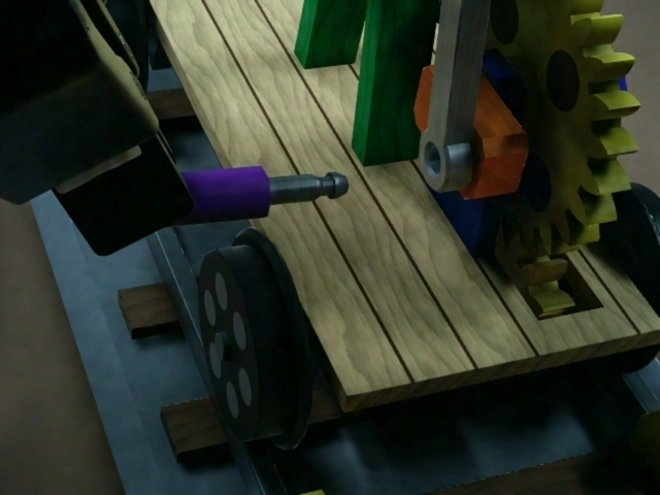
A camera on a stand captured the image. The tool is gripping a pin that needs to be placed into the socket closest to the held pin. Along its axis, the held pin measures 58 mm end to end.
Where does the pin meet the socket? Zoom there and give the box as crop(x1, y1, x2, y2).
crop(150, 0, 500, 350)
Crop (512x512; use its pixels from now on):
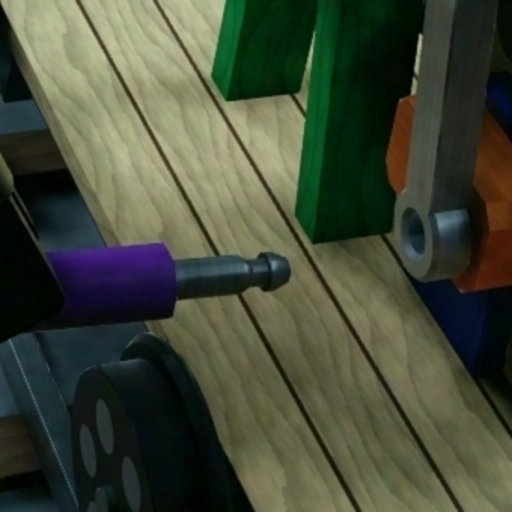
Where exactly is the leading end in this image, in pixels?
[285, 270]
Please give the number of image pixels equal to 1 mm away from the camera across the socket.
2.7
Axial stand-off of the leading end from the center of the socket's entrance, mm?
20.9 mm
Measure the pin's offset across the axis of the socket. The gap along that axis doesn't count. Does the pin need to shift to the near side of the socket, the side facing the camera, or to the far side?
near
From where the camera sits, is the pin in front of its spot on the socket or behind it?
behind
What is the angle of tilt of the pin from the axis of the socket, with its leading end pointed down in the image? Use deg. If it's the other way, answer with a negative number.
4
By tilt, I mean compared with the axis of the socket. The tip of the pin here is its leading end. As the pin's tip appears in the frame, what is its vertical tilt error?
Tip tilted down
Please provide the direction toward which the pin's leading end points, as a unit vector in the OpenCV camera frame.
[0.91, -0.10, 0.40]
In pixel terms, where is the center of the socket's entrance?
[413, 234]
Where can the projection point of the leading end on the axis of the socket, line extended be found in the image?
[288, 254]
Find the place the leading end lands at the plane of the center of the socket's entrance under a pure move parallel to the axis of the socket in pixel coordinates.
[409, 249]
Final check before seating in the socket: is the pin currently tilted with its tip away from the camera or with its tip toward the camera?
It is tilted with its tip 4° away from the camera.
